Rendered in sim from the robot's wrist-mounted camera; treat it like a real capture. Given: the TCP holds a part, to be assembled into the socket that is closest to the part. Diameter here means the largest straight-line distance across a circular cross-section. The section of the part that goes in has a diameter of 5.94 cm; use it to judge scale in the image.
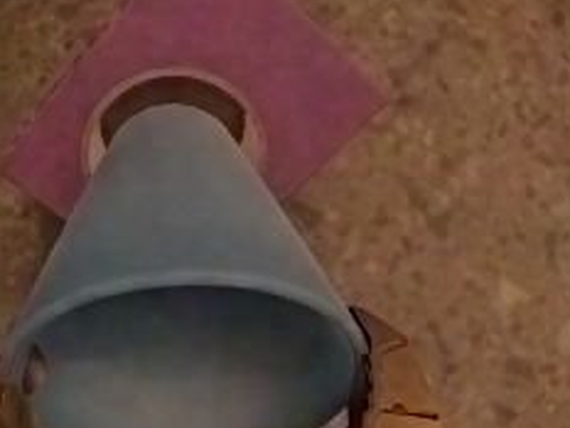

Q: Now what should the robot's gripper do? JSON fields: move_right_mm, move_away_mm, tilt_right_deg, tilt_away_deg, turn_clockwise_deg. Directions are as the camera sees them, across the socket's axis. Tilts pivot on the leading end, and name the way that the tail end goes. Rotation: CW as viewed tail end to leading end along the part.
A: {"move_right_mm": 0.8, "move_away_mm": 4.6, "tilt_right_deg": 0, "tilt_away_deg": -13, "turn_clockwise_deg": 0}

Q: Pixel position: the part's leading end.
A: (171, 154)

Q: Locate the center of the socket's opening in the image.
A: (174, 159)

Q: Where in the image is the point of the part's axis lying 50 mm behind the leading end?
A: (176, 262)

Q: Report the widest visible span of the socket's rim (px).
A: 170 px

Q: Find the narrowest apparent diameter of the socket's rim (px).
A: 156 px

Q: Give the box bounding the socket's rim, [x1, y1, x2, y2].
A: [89, 76, 259, 232]

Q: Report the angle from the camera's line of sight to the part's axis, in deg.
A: 35.8 degrees

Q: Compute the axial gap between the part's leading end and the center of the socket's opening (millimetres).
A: 6.9 mm

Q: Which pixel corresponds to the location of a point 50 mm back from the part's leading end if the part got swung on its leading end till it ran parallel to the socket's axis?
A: (175, 228)

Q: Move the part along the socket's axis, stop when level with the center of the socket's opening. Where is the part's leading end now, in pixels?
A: (171, 147)
